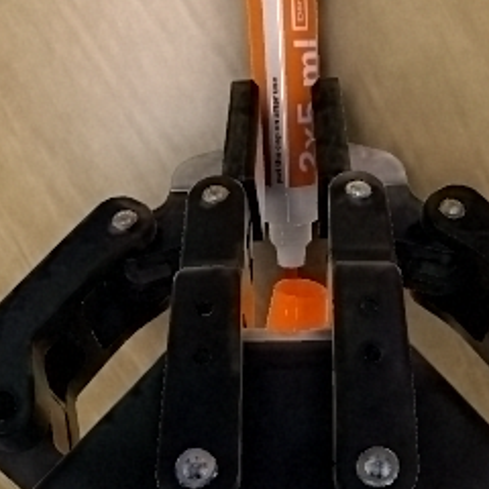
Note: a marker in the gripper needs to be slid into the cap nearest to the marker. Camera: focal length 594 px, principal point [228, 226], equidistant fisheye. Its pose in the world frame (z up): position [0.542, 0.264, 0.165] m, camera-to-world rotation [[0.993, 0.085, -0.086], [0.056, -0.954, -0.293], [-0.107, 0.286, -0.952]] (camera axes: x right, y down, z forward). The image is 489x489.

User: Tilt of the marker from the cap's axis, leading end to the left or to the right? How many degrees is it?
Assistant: 6° right
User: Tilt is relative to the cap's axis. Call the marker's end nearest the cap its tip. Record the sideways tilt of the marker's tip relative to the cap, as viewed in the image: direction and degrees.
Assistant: Right, 6°
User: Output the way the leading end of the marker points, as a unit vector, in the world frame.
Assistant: [0.11, -0.99, -0.01]
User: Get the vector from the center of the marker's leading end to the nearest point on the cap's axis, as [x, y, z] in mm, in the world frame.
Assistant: [2.8, 0.0, 0.2]
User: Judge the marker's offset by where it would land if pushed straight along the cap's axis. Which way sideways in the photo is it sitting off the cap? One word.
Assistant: left
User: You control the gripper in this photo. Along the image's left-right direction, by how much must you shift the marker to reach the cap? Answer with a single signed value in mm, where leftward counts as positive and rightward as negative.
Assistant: -2.8 mm
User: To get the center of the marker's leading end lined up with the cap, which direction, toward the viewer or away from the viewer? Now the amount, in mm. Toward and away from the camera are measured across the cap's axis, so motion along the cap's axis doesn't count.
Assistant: 0.0 mm
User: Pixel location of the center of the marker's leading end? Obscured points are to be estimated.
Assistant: [291, 281]
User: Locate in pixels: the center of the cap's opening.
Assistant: [300, 288]
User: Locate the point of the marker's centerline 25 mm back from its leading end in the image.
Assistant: [289, 195]
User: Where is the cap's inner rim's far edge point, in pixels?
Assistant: [301, 279]
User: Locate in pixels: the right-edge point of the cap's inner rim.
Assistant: [323, 290]
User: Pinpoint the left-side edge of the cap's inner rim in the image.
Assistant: [278, 285]
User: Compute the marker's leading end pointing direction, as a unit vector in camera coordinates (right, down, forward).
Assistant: [0.05, 0.96, 0.29]
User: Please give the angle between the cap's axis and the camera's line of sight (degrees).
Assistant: 67
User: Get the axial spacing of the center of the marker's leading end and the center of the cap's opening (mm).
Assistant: 1.7
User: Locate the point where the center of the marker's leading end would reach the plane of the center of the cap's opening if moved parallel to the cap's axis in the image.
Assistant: [291, 287]
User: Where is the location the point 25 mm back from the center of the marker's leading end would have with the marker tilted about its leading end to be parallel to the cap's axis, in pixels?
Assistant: [299, 196]
